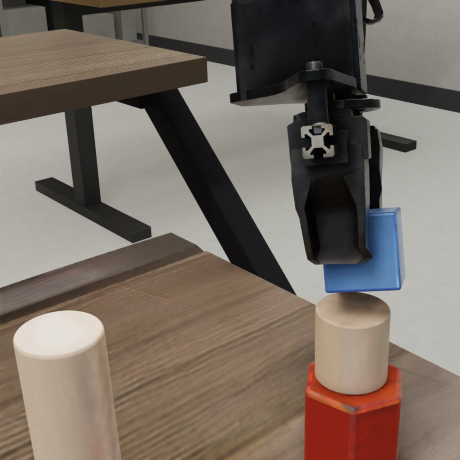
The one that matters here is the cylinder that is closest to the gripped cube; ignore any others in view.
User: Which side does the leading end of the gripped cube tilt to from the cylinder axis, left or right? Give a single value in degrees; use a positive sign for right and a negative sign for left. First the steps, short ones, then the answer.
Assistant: Leading end at [366, 285]
10 mm back along its center line: [364, 260]
If it were straight, that would be at [367, 262]
The difference has a component of 3.0 px left
At about 2.65 px/mm, that's 3.0 / 2.65 = 1.1 mm
Its top leans asin(1.1 / 10) = 6° that way, so its leading end points right
So: 6
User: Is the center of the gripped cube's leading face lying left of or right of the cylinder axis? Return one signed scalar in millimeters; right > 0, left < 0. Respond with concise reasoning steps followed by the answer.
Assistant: Leading end at [366, 285], cylinder at [352, 308]
Gap along the axis ≈ 8.2 mm
Pushed straight on, it lands at [365, 304]
Its miss has a component of 13.0 px right
Scale that way ≈ 2.61 px/mm
Offset = 13.0 / 2.61 = 5.0 mm
So: 5.0
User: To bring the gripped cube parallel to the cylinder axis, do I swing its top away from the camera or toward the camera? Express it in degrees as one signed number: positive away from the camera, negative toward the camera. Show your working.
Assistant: If it were straight, the gripped cube would be seen about 63° from end-on
It's seen about 81° from end-on
Its top leans 81 - 63 = 18° away from the camera, so its leading end points toward the camera
So: -18
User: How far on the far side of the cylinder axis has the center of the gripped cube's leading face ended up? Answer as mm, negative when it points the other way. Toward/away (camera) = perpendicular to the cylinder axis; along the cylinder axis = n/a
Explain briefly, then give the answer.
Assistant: Leading end at [366, 285], cylinder at [352, 308]
Gap along the axis ≈ 8.2 mm
Pushed straight on, it lands at [365, 304]
Its miss has a component of 4.9 px away from the camera
Scale that way ≈ 1.24 px/mm
Offset = 4.9 / 1.24 = 4.0 mm
So: 4.0
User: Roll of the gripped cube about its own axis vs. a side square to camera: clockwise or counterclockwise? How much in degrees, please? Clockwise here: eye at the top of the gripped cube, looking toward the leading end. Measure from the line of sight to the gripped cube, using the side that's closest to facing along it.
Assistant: 7° clockwise
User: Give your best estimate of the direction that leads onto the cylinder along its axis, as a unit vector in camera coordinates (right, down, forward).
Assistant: [0.03, 0.92, 0.39]
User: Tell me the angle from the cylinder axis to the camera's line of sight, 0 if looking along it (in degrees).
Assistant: 61
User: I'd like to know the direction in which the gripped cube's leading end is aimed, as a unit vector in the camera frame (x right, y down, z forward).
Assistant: [0.09, 0.99, 0.07]
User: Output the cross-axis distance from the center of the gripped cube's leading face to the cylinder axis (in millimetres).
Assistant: 6.3
